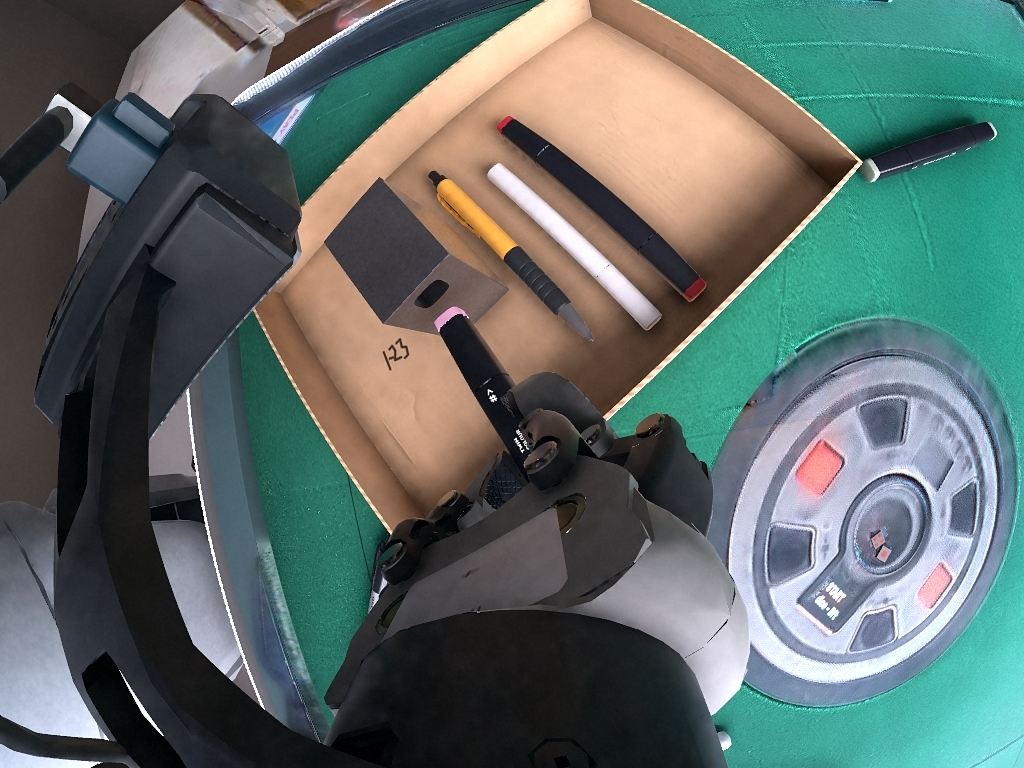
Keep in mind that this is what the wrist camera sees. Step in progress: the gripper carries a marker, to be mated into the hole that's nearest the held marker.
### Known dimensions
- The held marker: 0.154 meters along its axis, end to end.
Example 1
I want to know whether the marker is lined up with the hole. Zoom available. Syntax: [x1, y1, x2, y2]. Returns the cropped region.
[380, 240, 530, 390]
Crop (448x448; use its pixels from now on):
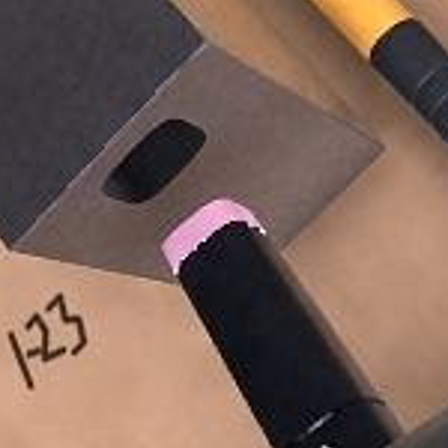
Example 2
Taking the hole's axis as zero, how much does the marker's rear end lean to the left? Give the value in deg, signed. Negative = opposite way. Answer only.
6.7
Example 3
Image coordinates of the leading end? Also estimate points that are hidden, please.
(204, 226)
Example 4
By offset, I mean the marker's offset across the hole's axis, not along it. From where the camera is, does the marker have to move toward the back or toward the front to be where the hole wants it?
front
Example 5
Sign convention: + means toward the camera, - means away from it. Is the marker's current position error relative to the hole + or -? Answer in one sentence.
The error is -.
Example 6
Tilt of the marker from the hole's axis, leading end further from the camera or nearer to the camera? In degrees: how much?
Further, 4.1°
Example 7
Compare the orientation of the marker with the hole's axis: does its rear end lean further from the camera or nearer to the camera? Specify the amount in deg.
Nearer, 4.1°
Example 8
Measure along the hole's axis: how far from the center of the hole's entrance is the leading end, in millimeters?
11.4 mm
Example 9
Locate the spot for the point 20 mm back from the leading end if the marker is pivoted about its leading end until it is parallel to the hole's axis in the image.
(288, 327)
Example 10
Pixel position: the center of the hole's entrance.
(155, 162)
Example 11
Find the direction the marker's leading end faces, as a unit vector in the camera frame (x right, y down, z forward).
[-0.52, -0.81, 0.27]
